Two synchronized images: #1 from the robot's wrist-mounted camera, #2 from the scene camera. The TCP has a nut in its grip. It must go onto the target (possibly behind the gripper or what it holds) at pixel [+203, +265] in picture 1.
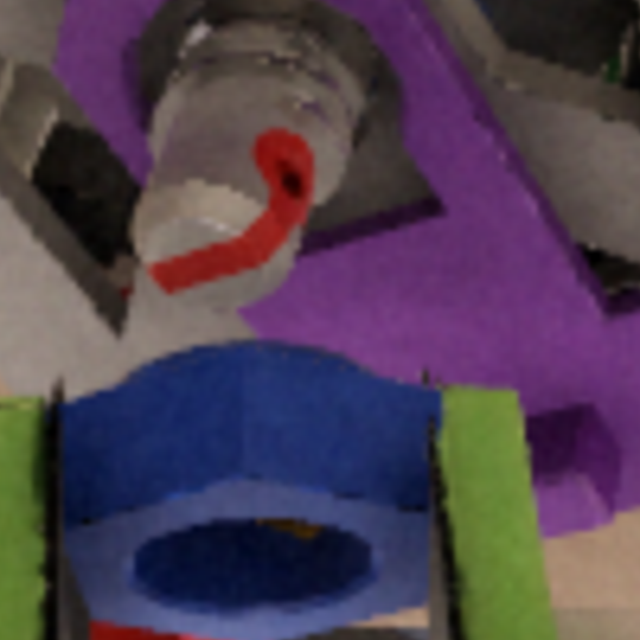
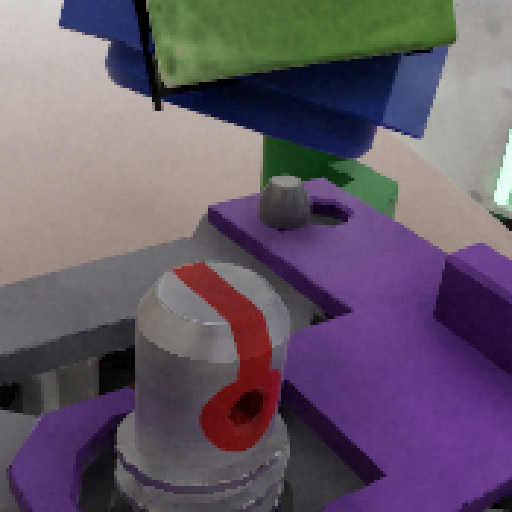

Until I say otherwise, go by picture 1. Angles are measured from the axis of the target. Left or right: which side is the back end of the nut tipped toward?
Right

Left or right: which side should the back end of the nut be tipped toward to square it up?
Left

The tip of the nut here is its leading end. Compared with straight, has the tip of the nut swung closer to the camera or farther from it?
closer

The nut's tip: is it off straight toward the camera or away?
Toward, by 12°.

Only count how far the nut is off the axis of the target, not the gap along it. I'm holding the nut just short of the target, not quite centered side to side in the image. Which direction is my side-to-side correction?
Leftward.

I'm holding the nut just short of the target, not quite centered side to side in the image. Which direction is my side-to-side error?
Rightward.
